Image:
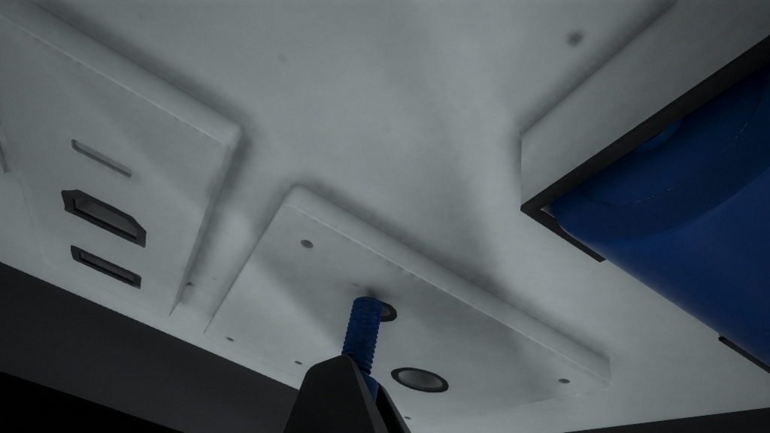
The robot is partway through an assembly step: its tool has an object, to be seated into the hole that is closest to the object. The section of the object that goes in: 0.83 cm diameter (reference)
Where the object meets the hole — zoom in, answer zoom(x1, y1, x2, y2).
zoom(300, 230, 470, 400)
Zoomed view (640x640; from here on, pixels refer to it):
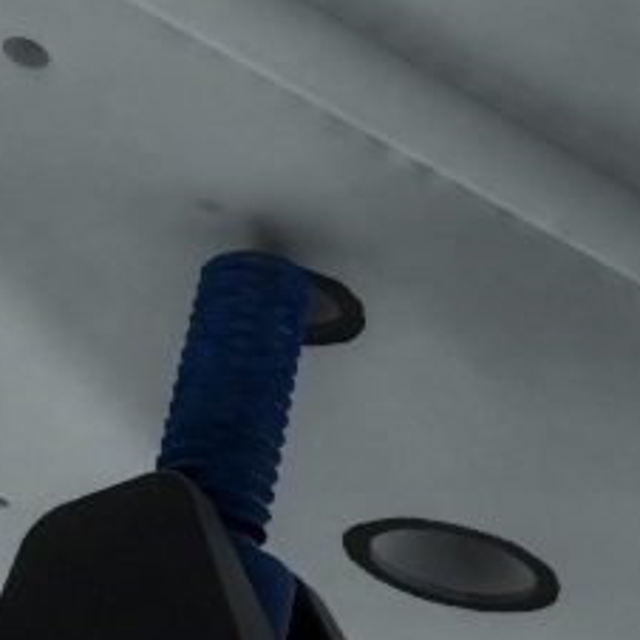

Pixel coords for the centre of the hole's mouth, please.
[287, 305]

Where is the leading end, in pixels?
[257, 276]

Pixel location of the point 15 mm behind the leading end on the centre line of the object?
[212, 477]

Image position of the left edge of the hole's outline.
[233, 289]

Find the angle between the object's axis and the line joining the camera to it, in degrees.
63 degrees

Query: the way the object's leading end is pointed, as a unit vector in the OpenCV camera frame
[0.17, -0.75, 0.64]

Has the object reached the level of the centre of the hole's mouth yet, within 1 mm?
No

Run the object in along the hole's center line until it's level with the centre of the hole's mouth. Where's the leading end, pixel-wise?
[269, 236]

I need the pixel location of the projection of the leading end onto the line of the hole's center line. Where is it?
[276, 344]

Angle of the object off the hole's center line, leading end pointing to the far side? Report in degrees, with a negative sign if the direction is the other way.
-1

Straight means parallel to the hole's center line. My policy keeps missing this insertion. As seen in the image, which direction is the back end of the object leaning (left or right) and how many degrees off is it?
Right, 4 degrees

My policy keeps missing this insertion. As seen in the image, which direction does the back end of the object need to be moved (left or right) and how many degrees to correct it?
Left, 4 degrees

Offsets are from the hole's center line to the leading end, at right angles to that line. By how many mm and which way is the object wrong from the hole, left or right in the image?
2.7 mm left

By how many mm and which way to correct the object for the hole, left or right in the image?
2.7 mm right

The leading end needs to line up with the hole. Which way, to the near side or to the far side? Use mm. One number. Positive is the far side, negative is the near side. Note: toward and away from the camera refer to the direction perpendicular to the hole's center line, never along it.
9.5

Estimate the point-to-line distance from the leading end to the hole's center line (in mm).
9.9 mm
